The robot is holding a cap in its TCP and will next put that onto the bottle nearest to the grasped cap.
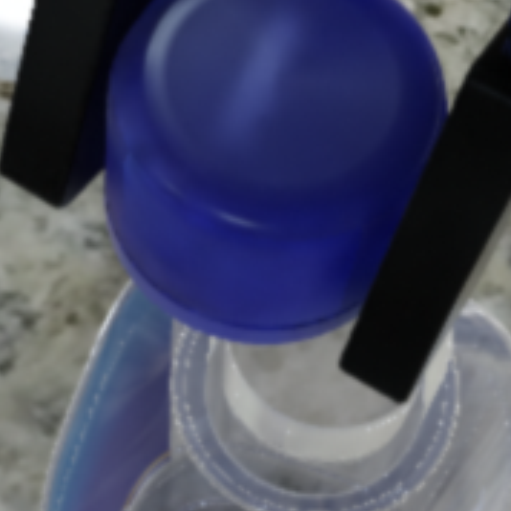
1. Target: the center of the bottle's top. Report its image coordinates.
(332, 327)

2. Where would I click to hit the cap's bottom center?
(259, 203)

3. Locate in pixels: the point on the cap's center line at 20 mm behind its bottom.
(279, 100)

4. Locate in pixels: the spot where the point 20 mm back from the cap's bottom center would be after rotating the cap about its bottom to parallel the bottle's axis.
(272, 107)

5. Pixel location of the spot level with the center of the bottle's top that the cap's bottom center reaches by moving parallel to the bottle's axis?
(254, 243)

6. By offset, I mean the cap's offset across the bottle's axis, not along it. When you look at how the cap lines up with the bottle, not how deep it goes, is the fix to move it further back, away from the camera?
No

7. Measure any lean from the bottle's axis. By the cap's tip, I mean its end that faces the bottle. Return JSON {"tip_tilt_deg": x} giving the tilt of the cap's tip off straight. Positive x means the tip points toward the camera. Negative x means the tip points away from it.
{"tip_tilt_deg": 3}

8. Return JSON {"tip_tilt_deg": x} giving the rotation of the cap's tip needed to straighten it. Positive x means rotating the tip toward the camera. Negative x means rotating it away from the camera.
{"tip_tilt_deg": -3}

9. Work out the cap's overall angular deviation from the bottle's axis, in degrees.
3 deg
